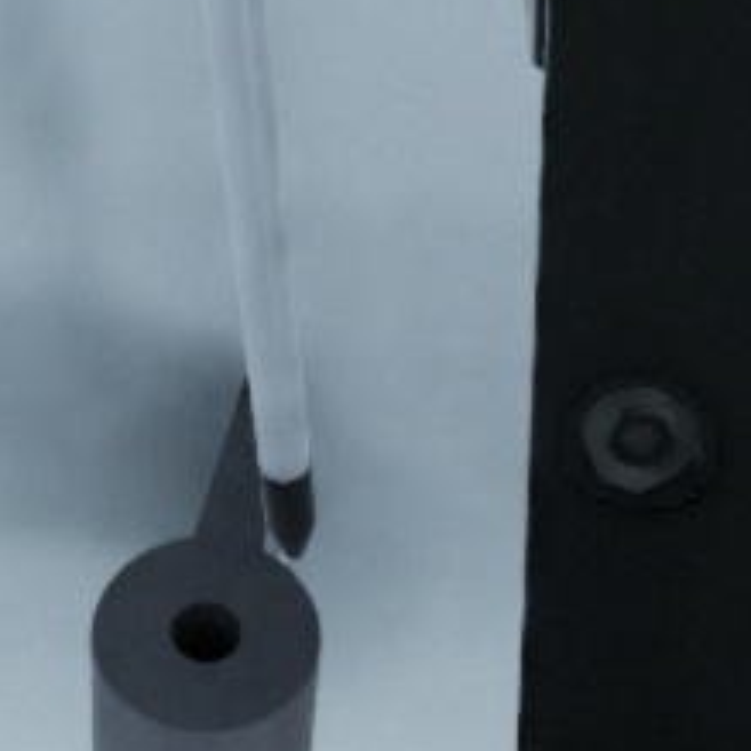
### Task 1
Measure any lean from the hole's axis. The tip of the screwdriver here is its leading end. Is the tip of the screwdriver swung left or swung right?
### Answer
It's swung right.

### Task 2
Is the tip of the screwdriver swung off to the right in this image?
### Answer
Yes.

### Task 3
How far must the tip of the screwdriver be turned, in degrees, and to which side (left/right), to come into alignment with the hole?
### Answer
6 degrees, left

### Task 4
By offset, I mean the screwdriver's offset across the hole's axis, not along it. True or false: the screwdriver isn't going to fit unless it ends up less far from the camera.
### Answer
False

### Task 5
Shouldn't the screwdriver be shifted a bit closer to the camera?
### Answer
No

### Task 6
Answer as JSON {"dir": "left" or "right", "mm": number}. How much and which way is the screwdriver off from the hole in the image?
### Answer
{"dir": "right", "mm": 7.7}

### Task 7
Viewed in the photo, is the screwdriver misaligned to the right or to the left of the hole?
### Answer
Right

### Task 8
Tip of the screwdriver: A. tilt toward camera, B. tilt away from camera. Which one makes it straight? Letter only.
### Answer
A
